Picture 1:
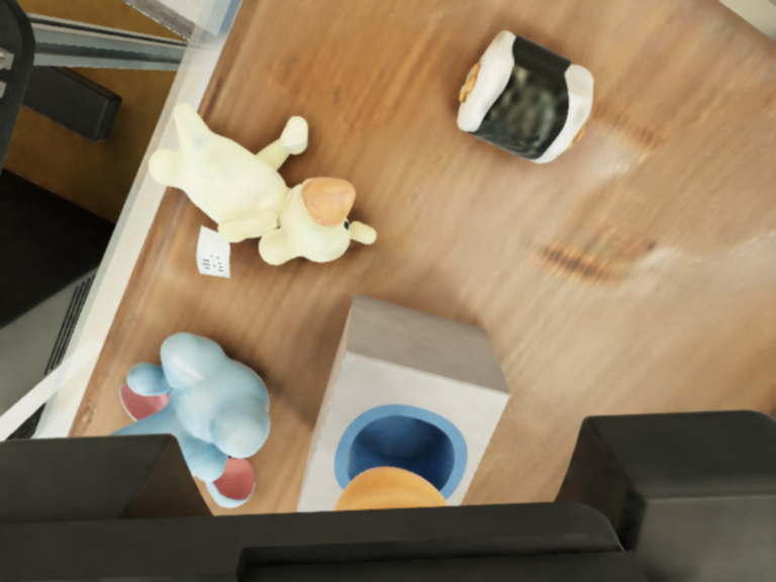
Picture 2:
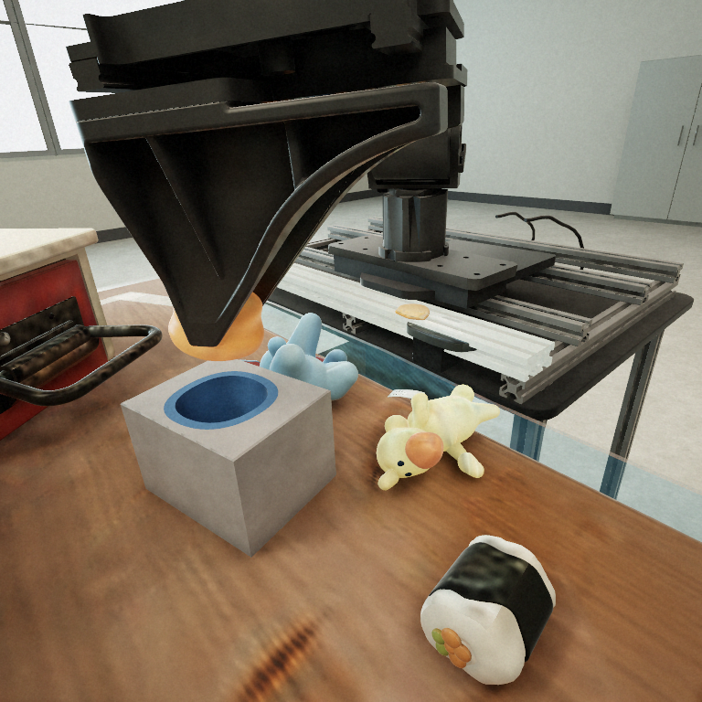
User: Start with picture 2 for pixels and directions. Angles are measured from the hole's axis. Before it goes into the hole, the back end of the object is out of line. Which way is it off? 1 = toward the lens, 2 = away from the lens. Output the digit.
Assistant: 1

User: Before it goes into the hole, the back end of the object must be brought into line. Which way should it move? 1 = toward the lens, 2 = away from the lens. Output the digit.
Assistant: 2

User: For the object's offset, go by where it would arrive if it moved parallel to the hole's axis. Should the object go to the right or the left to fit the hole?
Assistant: It should go to the left.

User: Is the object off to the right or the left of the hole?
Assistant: It's off to the right.

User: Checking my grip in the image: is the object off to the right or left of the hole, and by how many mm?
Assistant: Right, 2 mm

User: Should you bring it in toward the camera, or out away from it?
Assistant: In toward the camera

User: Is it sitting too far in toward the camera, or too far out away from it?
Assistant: Too far out away from it

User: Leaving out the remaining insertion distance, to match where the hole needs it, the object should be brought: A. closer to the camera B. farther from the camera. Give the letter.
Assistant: A

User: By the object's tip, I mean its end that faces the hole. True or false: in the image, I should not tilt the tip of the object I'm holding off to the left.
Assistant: True

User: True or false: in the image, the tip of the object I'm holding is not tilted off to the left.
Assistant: False

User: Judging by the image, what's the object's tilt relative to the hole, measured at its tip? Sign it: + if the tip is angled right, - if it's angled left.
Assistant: -10°
